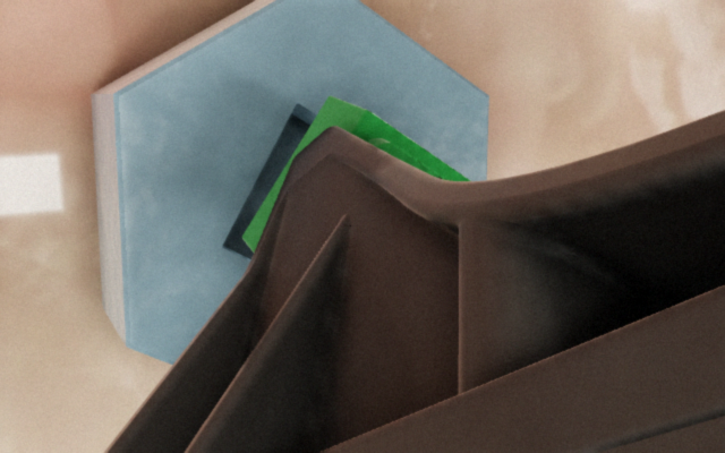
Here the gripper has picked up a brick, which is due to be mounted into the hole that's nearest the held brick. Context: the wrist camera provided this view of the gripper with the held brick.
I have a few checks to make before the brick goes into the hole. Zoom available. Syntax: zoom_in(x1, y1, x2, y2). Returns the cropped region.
zoom_in(140, 0, 560, 420)
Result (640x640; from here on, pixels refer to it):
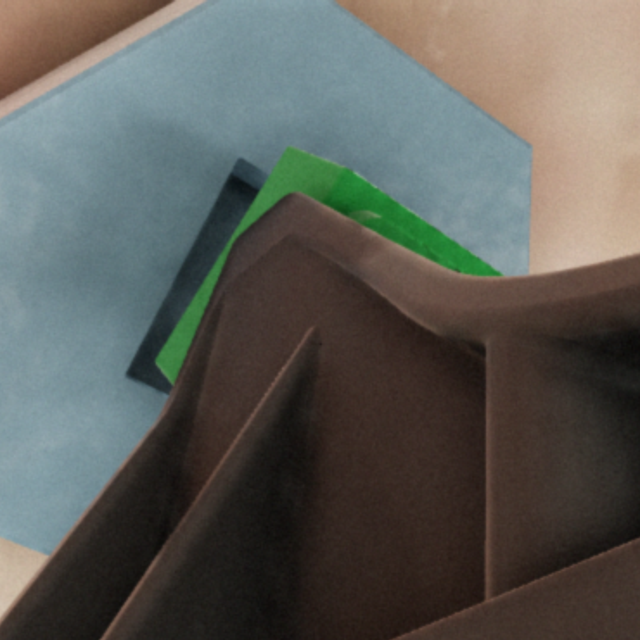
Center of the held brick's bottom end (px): (319, 313)
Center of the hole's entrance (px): (281, 320)
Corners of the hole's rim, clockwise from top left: (239, 156), (422, 270), (320, 472), (123, 376)
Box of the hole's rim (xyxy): [123, 156, 422, 472]
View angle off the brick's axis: 26°
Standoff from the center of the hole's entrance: 10.0 mm
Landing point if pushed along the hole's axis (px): (288, 304)

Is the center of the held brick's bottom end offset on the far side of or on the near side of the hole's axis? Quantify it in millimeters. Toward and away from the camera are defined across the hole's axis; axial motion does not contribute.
Far side, 0.2 mm

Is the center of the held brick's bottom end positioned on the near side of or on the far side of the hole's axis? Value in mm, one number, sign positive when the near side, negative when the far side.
-0.2

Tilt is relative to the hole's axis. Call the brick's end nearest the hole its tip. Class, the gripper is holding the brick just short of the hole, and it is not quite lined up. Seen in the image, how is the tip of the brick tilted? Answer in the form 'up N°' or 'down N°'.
up 9°

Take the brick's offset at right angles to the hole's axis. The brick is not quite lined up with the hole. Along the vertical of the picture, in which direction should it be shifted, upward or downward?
Downward

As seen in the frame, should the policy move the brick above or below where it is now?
Below

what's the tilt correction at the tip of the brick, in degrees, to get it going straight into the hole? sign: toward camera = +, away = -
+2°

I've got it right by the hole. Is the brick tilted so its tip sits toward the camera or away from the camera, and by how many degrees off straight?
Tip away from the camera, 2°

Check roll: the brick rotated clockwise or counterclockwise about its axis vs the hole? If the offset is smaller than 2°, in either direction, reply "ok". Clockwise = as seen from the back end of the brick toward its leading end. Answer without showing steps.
ok
